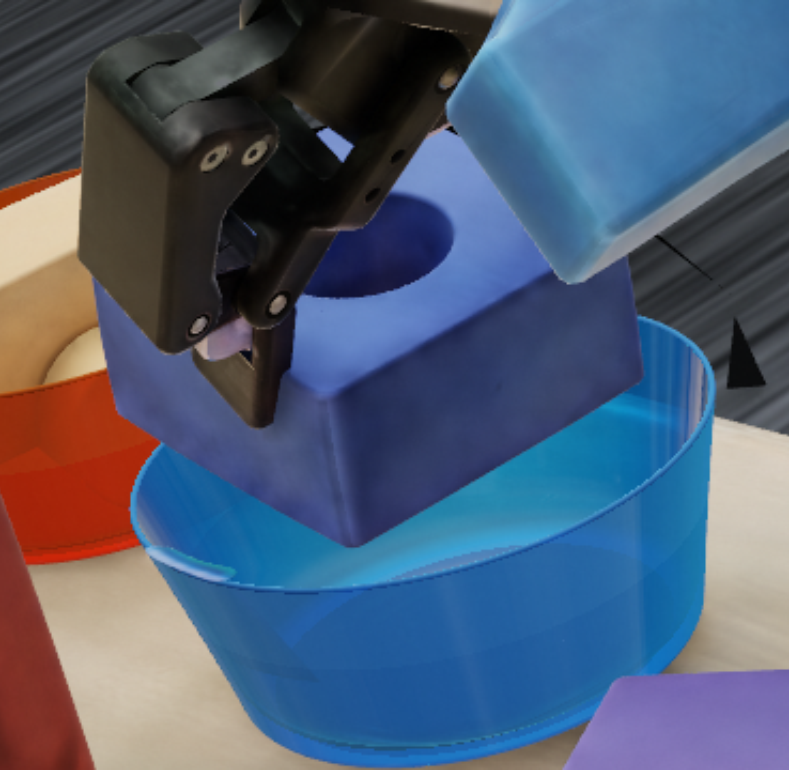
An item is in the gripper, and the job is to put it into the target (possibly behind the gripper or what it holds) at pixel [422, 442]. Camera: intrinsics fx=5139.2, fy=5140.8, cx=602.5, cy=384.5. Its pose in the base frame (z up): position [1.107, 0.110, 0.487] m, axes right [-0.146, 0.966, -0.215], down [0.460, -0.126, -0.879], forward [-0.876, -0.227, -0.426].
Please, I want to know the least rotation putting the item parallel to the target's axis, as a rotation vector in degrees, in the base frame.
[7, -7, 0]
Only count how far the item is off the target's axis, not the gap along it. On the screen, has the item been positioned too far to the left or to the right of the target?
It has been positioned too far to the left.
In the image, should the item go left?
No
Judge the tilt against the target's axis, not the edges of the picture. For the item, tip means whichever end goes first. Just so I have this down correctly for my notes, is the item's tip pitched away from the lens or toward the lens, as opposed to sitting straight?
Away
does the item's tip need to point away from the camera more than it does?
no
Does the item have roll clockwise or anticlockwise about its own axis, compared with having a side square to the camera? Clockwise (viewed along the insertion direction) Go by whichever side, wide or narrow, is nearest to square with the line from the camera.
Anticlockwise
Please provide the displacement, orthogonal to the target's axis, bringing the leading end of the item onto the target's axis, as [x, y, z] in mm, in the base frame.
[-1.6, 5.8, 0.0]
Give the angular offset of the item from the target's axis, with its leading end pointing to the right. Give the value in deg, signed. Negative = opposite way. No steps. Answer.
-4
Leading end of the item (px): (379, 399)
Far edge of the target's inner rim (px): (391, 327)
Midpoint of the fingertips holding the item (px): (391, 335)
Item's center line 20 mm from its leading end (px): (365, 315)
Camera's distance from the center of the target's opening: 102.3 cm
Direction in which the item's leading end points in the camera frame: [0.12, 0.82, 0.55]
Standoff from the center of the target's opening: 11.6 mm
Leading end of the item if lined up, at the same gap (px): (409, 391)
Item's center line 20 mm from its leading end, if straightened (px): (355, 309)
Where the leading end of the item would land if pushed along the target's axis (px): (393, 450)
